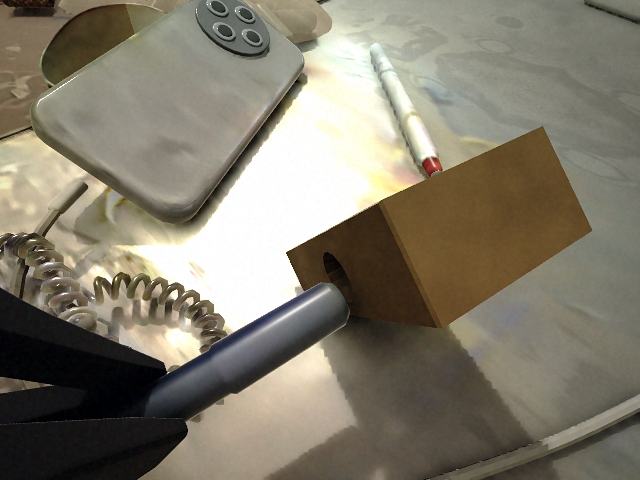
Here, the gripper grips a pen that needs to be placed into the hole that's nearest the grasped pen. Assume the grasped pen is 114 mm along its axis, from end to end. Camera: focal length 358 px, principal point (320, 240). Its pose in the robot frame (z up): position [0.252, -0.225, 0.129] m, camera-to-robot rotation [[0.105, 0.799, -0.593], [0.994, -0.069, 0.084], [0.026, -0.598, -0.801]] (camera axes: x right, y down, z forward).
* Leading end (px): (340, 299)
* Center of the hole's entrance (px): (337, 277)
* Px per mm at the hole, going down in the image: 3.6
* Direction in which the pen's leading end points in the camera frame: [0.85, -0.45, 0.28]
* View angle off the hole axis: 71 degrees
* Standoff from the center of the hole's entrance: 3 mm
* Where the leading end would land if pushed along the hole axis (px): (347, 295)
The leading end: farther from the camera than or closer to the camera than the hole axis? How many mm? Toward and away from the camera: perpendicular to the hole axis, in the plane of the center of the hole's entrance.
1 mm closer
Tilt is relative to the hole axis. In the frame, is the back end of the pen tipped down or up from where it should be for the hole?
down
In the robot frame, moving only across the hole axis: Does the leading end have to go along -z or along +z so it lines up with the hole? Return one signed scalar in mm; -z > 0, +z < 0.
-2
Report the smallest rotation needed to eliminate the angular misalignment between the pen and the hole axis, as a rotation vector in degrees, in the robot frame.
[-3, -2, -1]
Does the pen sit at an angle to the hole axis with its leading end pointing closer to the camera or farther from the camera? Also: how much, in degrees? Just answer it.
3 degrees closer
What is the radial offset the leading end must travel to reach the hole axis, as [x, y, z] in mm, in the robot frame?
[-4.9, -2.3, 1.6]
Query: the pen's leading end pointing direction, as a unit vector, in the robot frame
[-0.44, 0.90, 0.07]
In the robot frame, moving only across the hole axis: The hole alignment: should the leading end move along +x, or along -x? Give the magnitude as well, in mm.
5 mm -x
